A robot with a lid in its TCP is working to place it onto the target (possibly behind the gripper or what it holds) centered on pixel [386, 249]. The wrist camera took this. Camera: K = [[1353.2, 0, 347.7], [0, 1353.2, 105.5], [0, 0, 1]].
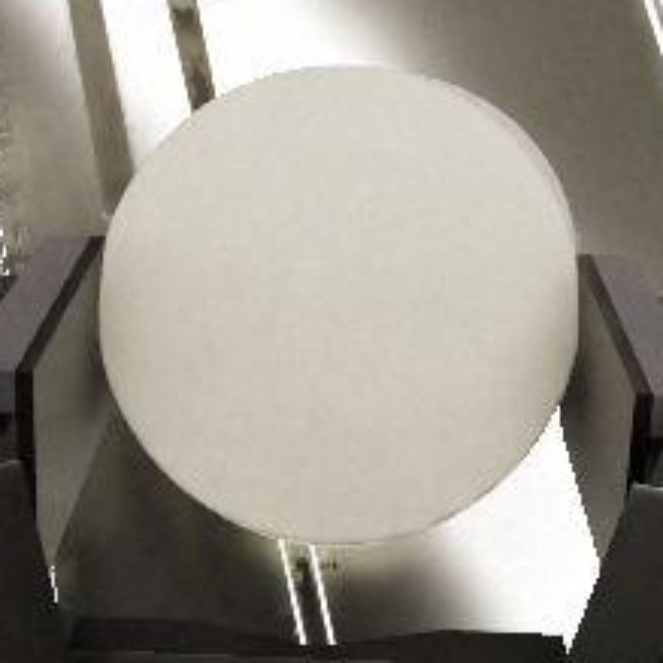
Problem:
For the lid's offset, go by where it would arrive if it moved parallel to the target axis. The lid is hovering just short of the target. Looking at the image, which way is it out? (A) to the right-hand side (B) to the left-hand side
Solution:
B

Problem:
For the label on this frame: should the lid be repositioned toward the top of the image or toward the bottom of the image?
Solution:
Top

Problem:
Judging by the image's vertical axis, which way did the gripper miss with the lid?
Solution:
Down
